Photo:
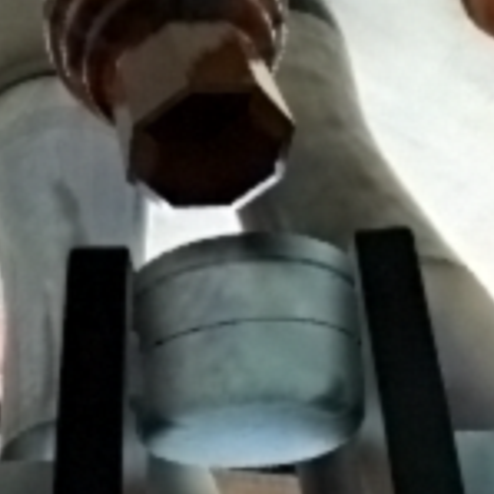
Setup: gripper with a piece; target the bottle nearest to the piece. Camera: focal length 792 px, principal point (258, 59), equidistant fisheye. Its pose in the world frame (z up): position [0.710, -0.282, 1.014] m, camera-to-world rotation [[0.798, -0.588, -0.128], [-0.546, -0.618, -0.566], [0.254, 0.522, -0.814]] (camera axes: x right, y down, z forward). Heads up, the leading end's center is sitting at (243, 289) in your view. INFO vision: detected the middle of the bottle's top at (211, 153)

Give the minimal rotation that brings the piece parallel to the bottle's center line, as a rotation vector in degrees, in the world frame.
[-5, 16, 0]
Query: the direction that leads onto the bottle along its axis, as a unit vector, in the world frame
[0.00, 0.00, -1.00]
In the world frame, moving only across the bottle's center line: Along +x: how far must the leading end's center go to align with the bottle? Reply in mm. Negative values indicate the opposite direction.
4.7
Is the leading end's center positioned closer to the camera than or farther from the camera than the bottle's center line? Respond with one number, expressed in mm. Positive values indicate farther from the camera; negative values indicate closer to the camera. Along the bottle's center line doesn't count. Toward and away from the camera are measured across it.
8.1
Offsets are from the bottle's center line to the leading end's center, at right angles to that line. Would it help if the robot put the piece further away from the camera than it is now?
No
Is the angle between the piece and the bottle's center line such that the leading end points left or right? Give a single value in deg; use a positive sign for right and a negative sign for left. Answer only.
13
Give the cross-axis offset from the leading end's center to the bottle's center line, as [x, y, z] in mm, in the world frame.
[4.7, 6.9, 0.0]
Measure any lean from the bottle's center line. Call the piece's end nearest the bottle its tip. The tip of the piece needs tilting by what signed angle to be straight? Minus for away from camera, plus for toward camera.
-11°
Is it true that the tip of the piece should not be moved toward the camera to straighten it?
Yes
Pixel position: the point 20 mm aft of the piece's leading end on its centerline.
(253, 438)
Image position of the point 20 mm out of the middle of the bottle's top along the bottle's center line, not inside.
(246, 256)
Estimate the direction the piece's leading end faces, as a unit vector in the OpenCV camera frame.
[-0.06, -0.72, 0.69]
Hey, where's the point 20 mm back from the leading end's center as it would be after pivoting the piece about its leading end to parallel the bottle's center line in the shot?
(287, 417)
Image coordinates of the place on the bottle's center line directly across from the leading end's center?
(242, 244)
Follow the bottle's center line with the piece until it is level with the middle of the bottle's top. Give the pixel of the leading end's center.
(213, 197)
